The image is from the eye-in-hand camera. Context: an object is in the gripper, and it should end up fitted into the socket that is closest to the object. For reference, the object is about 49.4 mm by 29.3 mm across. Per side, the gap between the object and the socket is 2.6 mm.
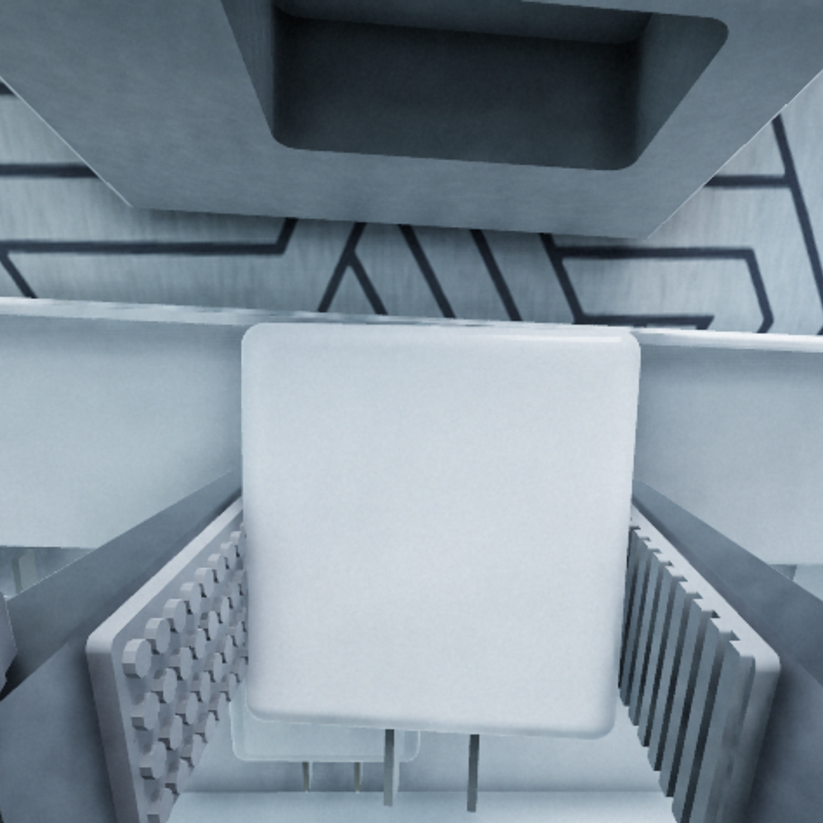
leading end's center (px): (445, 343)
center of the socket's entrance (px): (467, 95)
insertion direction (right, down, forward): [0.03, -0.99, -0.12]
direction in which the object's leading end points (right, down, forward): [0.03, -0.99, -0.13]
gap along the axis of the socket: 30 mm
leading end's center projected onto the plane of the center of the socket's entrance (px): (452, 114)
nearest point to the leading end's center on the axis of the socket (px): (459, 337)
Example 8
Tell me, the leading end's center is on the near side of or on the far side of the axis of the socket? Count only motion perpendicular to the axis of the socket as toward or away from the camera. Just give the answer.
far side
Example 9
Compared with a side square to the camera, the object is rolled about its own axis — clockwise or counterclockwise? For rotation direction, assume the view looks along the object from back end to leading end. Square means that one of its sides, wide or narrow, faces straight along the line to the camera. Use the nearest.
counterclockwise
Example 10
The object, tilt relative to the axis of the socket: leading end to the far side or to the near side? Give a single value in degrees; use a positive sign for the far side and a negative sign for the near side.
-1
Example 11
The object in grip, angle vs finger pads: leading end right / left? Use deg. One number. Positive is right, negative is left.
0
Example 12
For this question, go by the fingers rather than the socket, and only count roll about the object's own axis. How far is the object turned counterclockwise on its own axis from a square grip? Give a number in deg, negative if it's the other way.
+5
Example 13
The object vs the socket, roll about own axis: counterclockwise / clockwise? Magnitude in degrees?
8 degrees counterclockwise
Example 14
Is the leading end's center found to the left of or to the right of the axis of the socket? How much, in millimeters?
2 mm left
